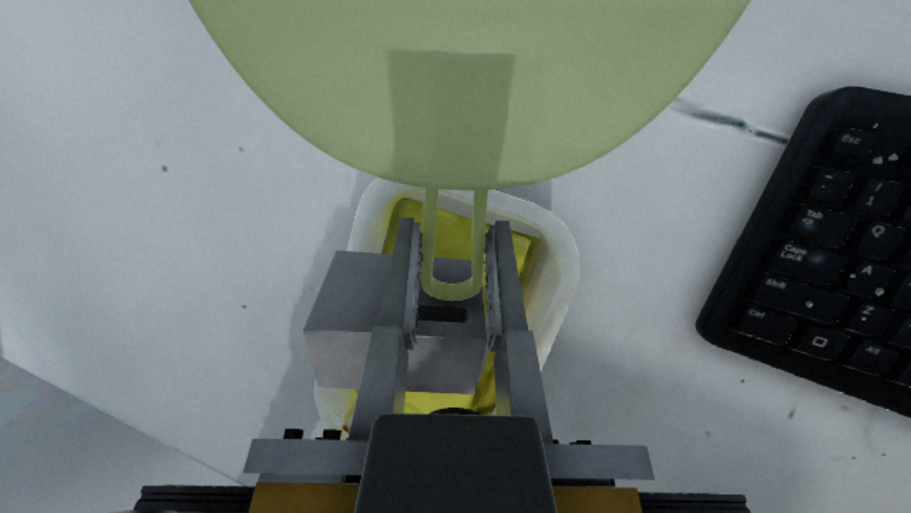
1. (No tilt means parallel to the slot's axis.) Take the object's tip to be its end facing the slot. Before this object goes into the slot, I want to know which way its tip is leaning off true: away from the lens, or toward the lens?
Away from the lens

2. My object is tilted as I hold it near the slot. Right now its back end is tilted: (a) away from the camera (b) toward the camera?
b

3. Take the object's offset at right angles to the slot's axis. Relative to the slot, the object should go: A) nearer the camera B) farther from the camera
A

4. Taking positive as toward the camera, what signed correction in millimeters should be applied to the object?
+9 mm

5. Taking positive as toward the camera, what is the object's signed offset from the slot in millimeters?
-9 mm

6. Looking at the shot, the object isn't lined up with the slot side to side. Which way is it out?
Right

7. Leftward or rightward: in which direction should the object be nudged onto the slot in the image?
Leftward

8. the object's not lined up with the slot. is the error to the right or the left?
to the right

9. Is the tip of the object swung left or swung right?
It's swung right.

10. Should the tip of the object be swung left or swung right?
It should be swung left.

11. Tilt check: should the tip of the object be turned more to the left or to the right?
left
